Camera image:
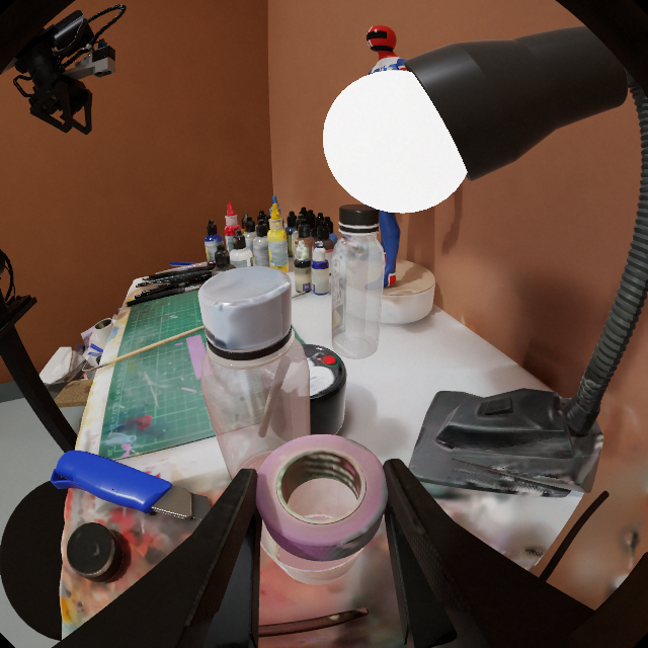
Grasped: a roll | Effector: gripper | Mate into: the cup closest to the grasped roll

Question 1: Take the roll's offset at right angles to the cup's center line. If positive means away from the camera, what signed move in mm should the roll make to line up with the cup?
+10.0 mm
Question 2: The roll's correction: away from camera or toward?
Away from the camera.
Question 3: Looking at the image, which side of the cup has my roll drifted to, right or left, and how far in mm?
Right, 4.1 mm
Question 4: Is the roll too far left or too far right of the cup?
right
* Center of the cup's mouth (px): [313, 516]
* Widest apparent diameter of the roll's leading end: 120 px
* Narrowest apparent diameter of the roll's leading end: 101 px
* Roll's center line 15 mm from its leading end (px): [321, 487]
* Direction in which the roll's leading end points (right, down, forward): [0.02, 0.86, 0.50]
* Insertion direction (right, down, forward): [0.02, 0.85, 0.52]
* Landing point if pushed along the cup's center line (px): [324, 535]
